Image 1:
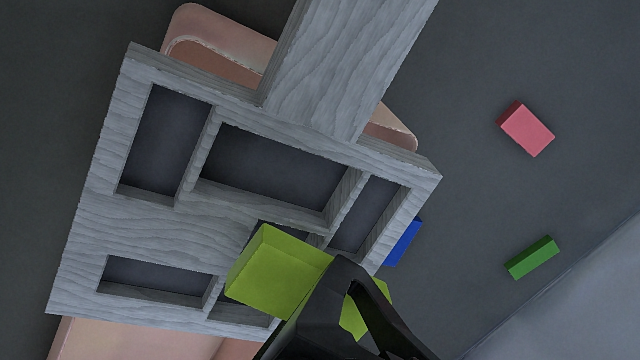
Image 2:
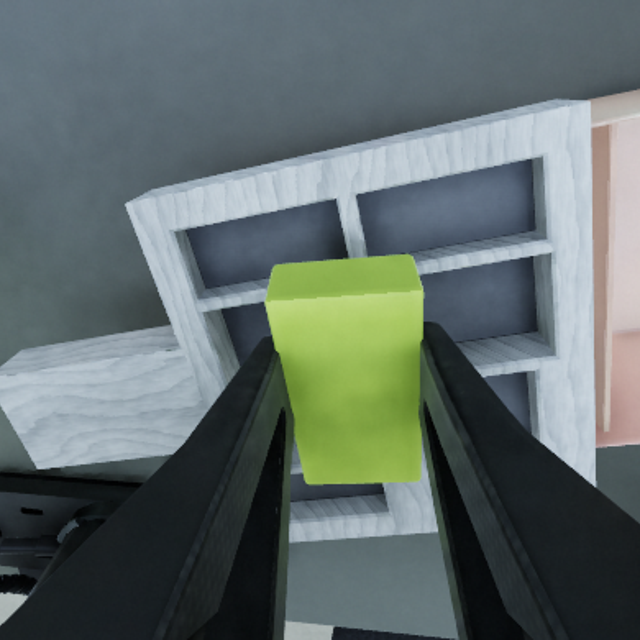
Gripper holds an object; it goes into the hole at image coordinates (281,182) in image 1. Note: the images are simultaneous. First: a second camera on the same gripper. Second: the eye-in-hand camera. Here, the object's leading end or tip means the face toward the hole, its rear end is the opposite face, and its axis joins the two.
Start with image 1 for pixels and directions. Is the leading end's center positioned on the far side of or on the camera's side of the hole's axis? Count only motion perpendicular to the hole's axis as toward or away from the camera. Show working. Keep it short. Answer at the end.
Image 1: leading end at (308, 277), hole at (281, 182)
Image 2: leading end at (351, 360), hole at (278, 391)
Let g be the gap along the axis, d the offset away from image 1's camera, and s the offset to the right in image 1
s ≈ -0.5 mm
In image 1 it looks 39.6 mm out along the axis: 0.56 g + 0.83 d = 39.6
In image 2 it looks -10.5 mm out along the axis: 0.65 g - 0.69 d - 0.33 s = -10.5
Solving: g = 20.0 mm, d = 34.3 mm
Answer: Far side

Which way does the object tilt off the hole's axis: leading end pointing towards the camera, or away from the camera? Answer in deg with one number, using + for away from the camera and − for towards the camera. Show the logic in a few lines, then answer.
Leading end at (308, 277)
10 mm back along its center line: (309, 295)
If it were straight, that would be at (314, 296)
The difference has a component of 2.0 px towards the camera
At about 1.77 px/mm, that's 2.0 / 1.77 = 1.1 mm
Its rear end leans asin(1.1 / 10) = 6° that way, so its leading end points away from the camera
Answer: 6

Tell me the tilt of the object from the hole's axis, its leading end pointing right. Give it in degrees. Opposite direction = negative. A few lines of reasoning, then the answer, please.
Leading end at (308, 277)
10 mm back along its center line: (309, 295)
If it were straight, that would be at (314, 296)
The difference has a component of 3.7 px left
At about 2.63 px/mm, that's 3.7 / 2.63 = 1.4 mm
Its rear end leans asin(1.4 / 10) = 8° that way, so its leading end points right
Answer: 8

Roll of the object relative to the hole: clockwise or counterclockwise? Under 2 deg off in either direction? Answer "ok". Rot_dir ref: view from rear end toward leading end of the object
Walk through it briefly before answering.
Across its leading end, its midline runs from (244, 247) to (366, 304)
Matched to the hole, that would run from (240, 253) to (370, 299)
So it's rolled about 7° clockwise
Answer: Clockwise

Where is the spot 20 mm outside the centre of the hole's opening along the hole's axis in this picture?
(290, 212)

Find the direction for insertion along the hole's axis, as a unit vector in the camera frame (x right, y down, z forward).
[-0.23, -0.54, 0.81]

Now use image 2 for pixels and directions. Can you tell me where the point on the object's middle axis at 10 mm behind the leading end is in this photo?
(353, 394)

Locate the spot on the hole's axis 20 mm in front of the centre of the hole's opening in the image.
(266, 441)

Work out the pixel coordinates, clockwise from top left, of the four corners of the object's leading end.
(271, 262), (413, 250), (413, 436), (307, 439)

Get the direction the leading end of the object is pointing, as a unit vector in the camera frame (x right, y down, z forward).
[0.05, -0.51, 0.86]

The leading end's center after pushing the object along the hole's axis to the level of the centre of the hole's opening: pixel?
(352, 318)

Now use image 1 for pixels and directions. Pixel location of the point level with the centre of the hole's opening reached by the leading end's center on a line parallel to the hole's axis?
(298, 245)

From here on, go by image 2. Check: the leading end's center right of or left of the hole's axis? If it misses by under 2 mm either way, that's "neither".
Right

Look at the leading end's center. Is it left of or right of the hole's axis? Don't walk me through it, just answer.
Right

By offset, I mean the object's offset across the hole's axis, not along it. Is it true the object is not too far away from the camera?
Yes

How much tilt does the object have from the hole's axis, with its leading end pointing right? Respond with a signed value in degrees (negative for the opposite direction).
-4
